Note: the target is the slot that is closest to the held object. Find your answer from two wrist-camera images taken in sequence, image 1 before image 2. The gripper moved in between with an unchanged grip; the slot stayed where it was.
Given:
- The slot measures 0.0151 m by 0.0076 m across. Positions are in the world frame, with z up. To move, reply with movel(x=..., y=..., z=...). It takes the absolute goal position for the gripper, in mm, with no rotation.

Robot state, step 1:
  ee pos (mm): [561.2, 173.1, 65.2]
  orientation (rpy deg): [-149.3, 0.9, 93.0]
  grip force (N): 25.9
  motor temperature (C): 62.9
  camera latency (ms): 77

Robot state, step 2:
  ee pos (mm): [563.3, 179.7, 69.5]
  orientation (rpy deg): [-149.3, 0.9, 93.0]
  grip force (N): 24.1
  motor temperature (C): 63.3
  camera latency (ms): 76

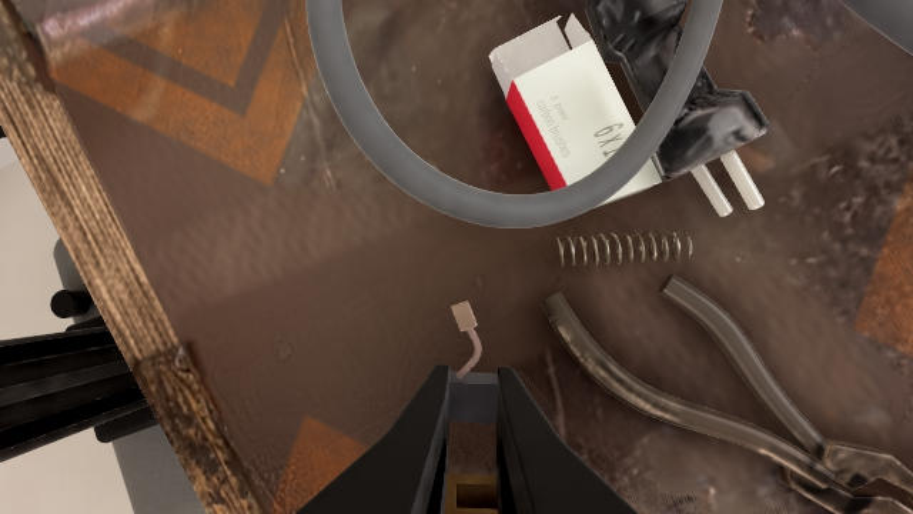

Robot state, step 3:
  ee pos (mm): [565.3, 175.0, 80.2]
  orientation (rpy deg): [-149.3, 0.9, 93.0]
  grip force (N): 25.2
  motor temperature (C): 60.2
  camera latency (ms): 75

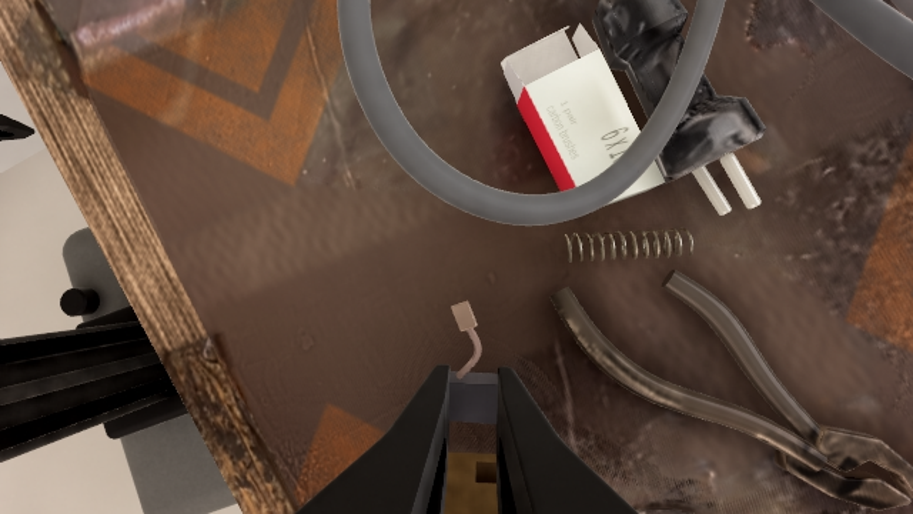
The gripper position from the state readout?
[565.3, 175.0, 80.2]
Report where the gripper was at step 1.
[561.2, 173.1, 65.2]
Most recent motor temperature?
60.2 C
